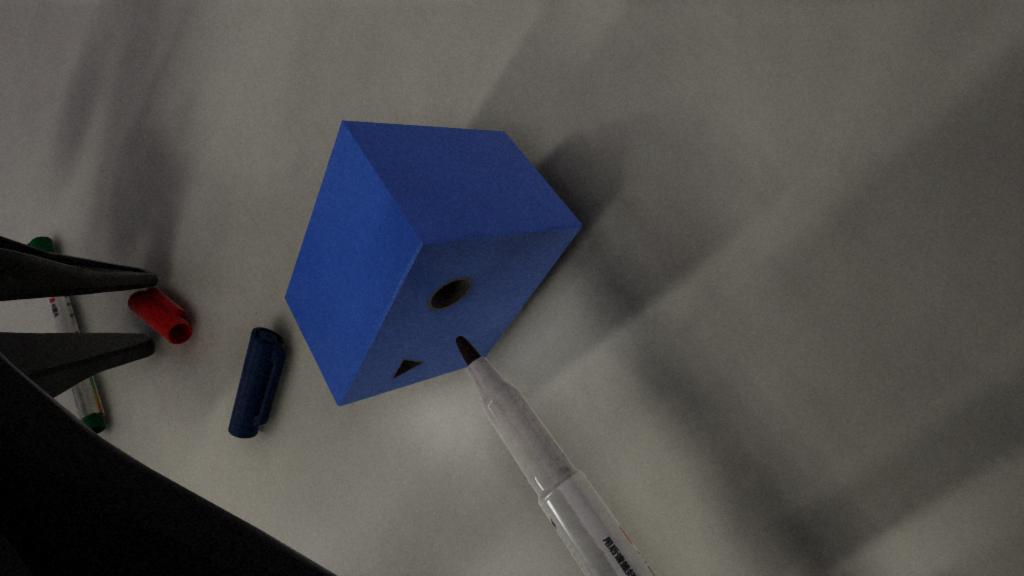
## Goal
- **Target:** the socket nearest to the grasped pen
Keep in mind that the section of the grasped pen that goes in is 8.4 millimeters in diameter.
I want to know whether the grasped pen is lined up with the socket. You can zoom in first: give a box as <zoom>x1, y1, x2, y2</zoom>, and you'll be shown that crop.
<zoom>340, 250, 580, 490</zoom>
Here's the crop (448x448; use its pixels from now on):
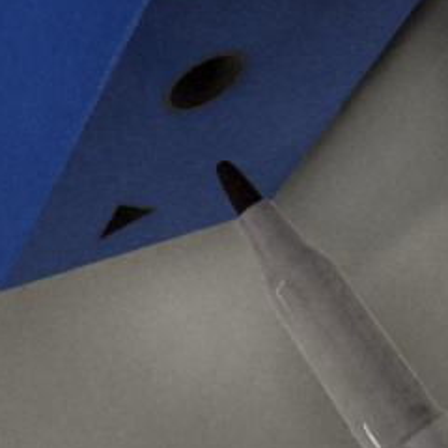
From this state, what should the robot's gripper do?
Tilt the grasped pen's back end 4 degrees closer to the camera, pivoting on its leading end. Move the grasped pen 3.5 mm right and 4.8 mm closer to the camera. Then guide it straight in.
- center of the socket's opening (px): [206, 82]
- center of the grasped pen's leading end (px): [220, 162]
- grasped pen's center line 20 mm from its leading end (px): [320, 309]
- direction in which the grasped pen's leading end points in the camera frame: [-0.57, -0.75, 0.34]
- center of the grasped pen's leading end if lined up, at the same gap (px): [237, 131]
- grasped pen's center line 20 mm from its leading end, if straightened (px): [313, 310]
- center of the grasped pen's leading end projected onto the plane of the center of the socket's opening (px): [190, 114]
